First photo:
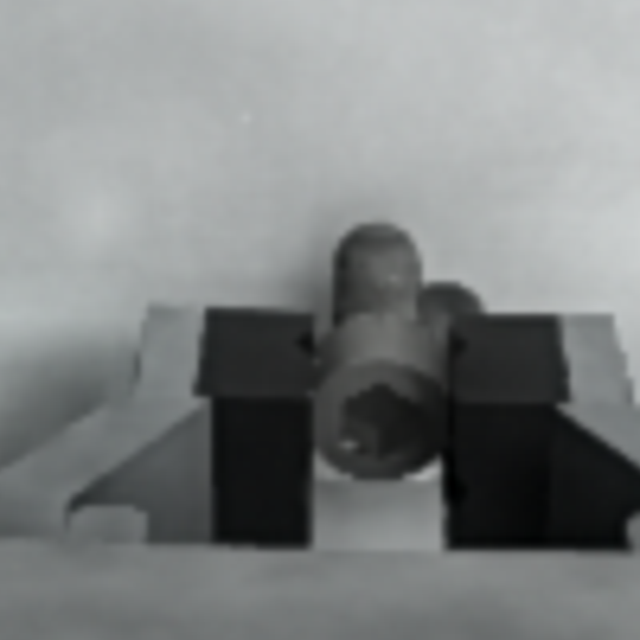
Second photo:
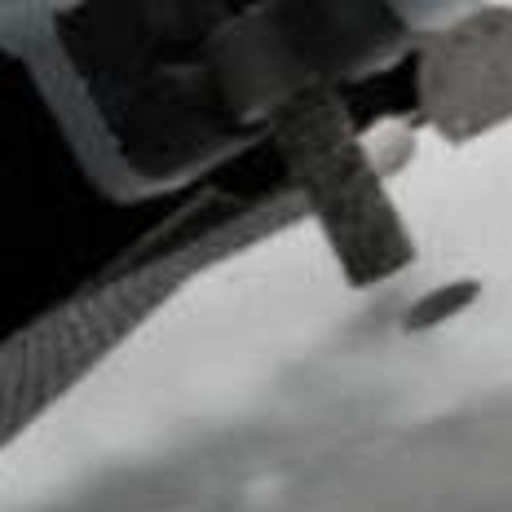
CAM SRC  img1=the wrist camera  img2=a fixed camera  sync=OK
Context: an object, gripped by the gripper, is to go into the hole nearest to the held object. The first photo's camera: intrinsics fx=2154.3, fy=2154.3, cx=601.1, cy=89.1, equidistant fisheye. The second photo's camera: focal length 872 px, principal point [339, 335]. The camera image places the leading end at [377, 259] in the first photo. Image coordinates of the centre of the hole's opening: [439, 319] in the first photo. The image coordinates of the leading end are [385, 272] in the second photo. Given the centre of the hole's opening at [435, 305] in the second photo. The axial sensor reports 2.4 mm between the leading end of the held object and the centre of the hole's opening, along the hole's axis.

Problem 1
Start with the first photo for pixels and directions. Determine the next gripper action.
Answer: Swing the object's tail end 9° away from the camera, pivoting on its leading end. Shift the object 5.8 mm right and 9.8 mm away from the camera. Then slide it straight in.
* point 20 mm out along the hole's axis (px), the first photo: [450, 456]
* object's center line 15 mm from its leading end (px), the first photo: [378, 341]
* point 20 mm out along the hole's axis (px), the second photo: [329, 111]
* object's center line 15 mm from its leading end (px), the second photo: [319, 142]
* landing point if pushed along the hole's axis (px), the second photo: [396, 292]
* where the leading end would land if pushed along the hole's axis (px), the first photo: [376, 244]

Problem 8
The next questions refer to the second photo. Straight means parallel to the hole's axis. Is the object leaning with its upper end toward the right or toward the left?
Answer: Its upper end is leaning toward the right.

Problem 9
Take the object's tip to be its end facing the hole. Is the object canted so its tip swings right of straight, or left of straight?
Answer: Left
